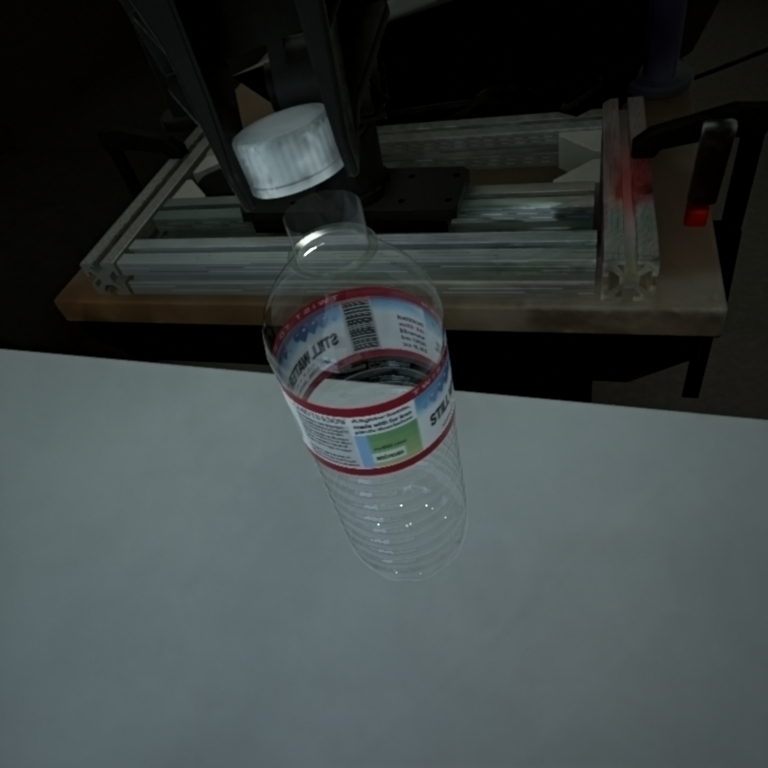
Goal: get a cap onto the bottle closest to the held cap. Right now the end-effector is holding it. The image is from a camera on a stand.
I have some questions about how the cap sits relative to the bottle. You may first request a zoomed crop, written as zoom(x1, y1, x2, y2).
zoom(180, 100, 440, 360)
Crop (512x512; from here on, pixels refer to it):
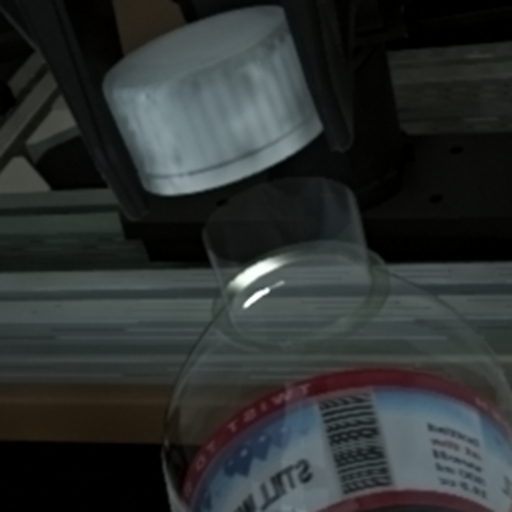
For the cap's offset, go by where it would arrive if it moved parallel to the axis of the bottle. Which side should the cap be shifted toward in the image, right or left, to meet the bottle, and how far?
Right, 3.4 mm
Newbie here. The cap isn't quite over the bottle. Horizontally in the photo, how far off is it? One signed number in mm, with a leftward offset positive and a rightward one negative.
+3.4 mm
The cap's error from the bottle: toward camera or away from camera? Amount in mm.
Toward camera, 6.6 mm.
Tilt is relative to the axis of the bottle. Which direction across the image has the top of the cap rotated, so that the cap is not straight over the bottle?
Left
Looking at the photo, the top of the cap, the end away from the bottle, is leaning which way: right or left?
left
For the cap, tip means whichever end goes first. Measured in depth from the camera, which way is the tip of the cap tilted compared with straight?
Toward the camera
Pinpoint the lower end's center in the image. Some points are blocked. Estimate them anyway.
(235, 145)
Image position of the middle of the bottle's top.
(299, 290)
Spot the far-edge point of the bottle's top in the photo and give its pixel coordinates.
(285, 244)
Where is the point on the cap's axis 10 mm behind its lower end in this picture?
(207, 76)
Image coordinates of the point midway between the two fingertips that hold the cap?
(232, 150)
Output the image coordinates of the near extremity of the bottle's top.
(314, 341)
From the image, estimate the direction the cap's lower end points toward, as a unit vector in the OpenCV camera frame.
[0.30, 0.75, 0.59]
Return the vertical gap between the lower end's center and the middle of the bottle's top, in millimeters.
29.9
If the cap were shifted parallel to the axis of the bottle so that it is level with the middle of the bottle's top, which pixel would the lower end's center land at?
(285, 318)
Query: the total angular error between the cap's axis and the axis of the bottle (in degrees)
11
